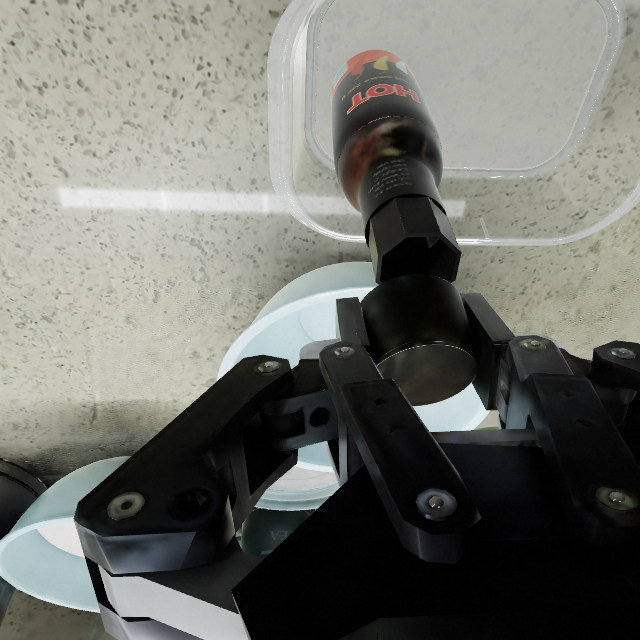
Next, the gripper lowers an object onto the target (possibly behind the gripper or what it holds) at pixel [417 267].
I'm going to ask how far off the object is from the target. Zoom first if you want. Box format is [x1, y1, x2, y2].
[310, 200, 530, 420]
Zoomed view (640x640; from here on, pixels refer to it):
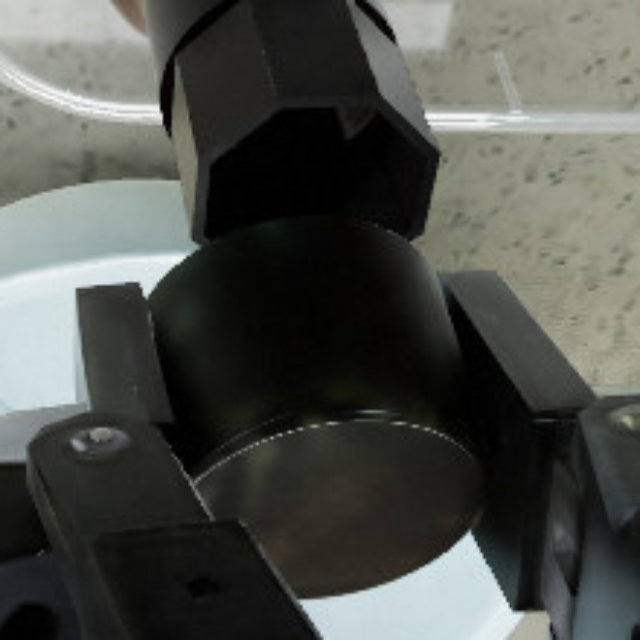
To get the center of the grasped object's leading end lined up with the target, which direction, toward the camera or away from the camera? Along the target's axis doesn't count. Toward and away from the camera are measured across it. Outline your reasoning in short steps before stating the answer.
Leading end at (284, 324), target at (313, 197)
Gap along the axis ≈ 11.6 mm
Pushed straight on, it lands at (268, 258)
Its miss has a component of 47.1 px away from the camera
Scale that way ≈ 6.71 px/mm
Offset = 47.1 / 6.71 = 7.0 mm
Final answer: Toward
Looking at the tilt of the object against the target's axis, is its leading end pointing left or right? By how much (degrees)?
Right, 1 deg
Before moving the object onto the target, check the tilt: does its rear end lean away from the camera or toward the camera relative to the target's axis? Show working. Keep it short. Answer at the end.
Leading end at (284, 324)
20 mm back along its center line: (315, 470)
If it were straight, that would be at (317, 457)
The difference has a component of 13.3 px away from the camera
At about 6.56 px/mm, that's 13.3 / 6.56 = 2.0 mm
Its rear end leans asin(2.0 / 20) = 6° that way, so its leading end points toward the camera
Final answer: Away
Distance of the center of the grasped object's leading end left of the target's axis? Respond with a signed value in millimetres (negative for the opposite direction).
+6.5
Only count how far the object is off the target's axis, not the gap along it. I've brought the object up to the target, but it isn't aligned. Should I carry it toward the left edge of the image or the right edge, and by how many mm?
The right edge, 6.5 mm
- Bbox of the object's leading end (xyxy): [132, 212, 439, 421]
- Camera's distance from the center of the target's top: 17.3 cm
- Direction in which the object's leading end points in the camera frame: [-0.05, -0.75, 0.66]
